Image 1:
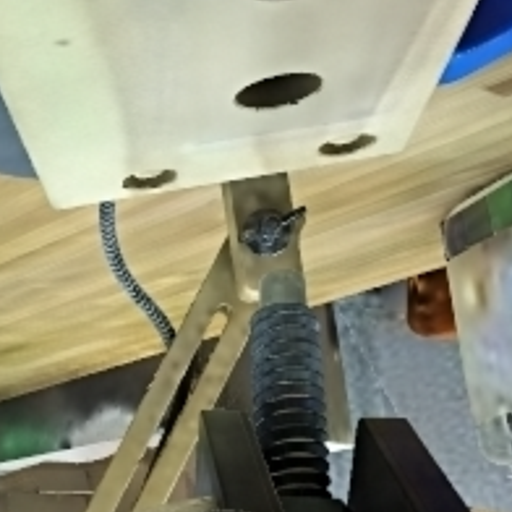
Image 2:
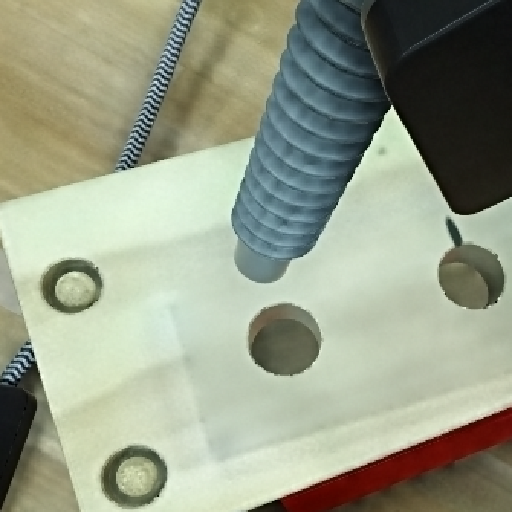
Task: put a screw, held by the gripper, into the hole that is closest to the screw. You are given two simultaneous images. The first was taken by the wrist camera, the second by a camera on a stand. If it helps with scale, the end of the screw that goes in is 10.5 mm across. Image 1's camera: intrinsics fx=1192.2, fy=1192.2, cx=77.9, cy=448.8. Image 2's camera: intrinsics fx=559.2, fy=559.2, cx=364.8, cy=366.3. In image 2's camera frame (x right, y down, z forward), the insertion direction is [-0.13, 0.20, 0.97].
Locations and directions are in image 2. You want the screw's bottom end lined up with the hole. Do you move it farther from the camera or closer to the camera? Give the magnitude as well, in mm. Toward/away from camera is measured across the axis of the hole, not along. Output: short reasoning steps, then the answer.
Image 2: leading end at (259, 262), hole at (285, 339)
Image 1: leading end at (281, 280), hole at (278, 92)
Let g be the gap along the axis, d the offset away from image 2's camera, and s the offset to the right in image 2
s ≈ -3.0 mm
In image 2 it looks 10.7 mm out along the axis: 0.25 g + 0.97 d + 0.05 s = 10.7
In image 1 it looks 28.7 mm out along the axis: 0.94 g - 0.13 d - 0.33 s = 28.7
Solving: g = 30.0 mm, d = 3.5 mm
Final answer: 3.5 mm closer
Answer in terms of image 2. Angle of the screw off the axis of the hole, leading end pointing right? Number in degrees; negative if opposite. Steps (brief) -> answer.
Leading end at (259, 262)
30 mm back along its center line: (336, 83)
If it were straight, that would be at (241, 128)
The difference has a component of 100.6 px right
At about 11.09 px/mm, that's 100.6 / 11.09 = 9.1 mm
Its rear end leans asin(9.1 / 30) = 18° that way, so its leading end points left
Final answer: -18
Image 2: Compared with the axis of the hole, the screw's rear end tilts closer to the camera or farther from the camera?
Farther
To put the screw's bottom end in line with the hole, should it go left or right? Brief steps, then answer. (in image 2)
Leading end at (259, 262), hole at (285, 339)
Gap along the axis ≈ 30.1 mm
Pushed straight in, it lands at (267, 323)
Its miss has a component of 16.0 px left
Scale that way ≈ 5.31 px/mm
Offset = 16.0 / 5.31 = 3.0 mm
Final answer: Right
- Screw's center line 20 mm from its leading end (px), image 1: (288, 390)
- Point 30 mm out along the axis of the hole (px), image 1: (308, 272)
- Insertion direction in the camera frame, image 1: [-0.14, -0.99, 0.10]
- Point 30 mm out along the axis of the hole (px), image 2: (283, 284)
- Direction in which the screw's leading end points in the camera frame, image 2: [-0.40, 0.41, 0.82]
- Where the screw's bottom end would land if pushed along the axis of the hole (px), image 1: (253, 101)
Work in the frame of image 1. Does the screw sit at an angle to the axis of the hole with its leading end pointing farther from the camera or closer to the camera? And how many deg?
21 degrees farther
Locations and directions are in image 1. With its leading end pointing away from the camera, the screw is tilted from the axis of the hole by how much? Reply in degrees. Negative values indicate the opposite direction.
+21
